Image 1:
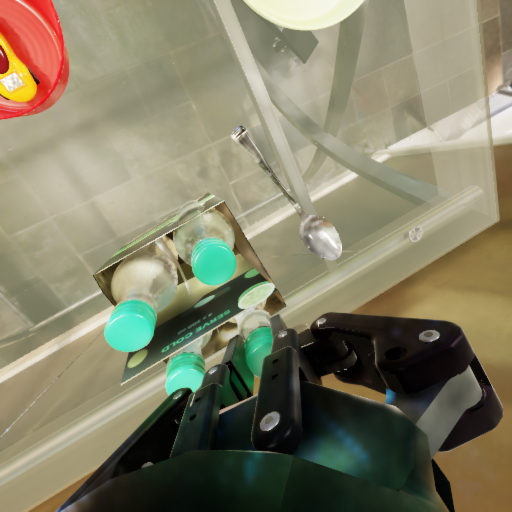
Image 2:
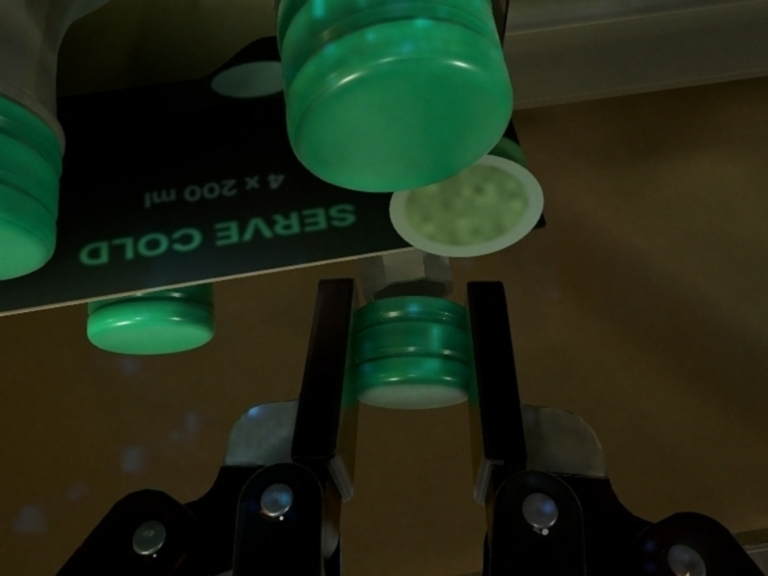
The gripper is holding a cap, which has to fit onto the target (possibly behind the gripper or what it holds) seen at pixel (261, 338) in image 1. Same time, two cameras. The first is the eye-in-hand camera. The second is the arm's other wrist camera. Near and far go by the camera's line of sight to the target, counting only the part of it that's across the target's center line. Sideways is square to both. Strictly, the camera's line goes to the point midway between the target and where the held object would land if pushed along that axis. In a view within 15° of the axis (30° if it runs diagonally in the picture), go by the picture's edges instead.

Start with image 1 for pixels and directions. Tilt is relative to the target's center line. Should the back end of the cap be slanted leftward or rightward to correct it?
It should be slanted rightward.

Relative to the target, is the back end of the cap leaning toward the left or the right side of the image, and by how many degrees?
Toward the left side, 9.1 degrees

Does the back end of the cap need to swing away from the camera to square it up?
Yes
